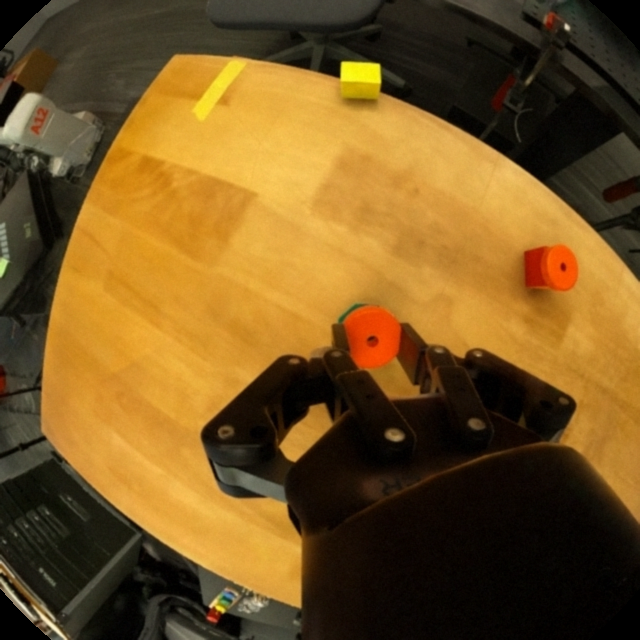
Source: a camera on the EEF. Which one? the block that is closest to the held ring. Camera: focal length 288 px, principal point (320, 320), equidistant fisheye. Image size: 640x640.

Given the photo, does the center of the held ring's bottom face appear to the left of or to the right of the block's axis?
right
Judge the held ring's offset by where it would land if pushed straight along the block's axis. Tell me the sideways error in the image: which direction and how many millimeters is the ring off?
Right, 2 mm
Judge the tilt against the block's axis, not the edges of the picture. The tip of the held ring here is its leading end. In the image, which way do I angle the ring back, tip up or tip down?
Tip down
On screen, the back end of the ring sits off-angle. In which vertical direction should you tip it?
Up
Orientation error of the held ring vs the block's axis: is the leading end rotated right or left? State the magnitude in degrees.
7.2° left
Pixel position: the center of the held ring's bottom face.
(369, 334)
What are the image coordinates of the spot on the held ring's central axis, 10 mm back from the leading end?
(372, 341)
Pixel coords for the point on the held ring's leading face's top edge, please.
(371, 305)
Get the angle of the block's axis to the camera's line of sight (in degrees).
7.2
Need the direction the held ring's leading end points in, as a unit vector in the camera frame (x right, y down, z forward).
[-0.03, -0.33, 0.94]
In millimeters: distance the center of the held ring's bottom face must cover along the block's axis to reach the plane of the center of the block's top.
Can't tell exactly when looking along the axis: about 8 to 28 mm. A side view would help.
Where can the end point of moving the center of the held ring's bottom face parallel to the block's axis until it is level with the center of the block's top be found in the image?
(367, 331)
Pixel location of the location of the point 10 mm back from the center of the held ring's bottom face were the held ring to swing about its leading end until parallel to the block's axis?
(370, 336)
